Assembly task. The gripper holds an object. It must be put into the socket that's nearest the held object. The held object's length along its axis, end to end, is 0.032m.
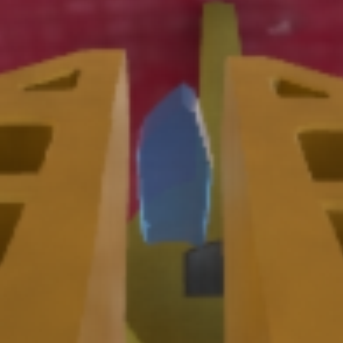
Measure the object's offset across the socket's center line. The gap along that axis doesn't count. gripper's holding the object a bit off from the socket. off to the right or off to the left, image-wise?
to the left
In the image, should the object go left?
No
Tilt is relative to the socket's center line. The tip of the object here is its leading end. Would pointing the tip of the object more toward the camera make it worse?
No
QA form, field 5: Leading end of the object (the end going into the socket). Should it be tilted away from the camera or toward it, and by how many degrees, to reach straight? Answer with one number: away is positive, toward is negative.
-18°
